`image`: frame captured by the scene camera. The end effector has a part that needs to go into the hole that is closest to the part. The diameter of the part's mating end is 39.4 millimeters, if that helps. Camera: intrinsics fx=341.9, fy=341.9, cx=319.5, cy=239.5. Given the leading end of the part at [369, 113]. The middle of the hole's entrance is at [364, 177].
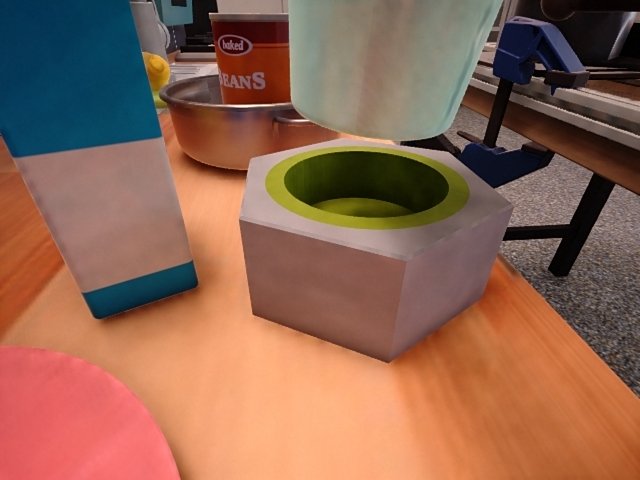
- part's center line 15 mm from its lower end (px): [382, 41]
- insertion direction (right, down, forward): [0.00, 0.83, 0.55]
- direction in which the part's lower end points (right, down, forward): [-0.10, 0.80, 0.60]
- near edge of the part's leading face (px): [366, 141]
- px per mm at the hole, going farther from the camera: 1.5
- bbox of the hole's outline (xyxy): [283, 151, 448, 217]
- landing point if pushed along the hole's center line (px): [364, 176]
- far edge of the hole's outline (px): [366, 151]
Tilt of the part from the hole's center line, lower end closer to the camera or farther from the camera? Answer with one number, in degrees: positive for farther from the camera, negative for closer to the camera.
3
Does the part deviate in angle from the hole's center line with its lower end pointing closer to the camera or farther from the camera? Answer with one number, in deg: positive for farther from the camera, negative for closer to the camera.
3
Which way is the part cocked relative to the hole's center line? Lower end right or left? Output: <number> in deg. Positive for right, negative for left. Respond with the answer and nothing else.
-6
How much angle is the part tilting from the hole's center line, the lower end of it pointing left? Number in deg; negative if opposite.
6
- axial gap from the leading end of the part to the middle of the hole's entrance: 0.016 m
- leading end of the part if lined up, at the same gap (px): [369, 114]
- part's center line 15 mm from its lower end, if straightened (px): [375, 40]
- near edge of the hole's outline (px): [361, 217]
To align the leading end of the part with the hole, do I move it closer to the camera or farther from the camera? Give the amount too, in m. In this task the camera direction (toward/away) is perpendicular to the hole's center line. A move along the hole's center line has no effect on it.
0.001 m closer
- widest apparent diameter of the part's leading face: 159 px
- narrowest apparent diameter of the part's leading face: 47 px
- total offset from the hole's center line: 0.001 m
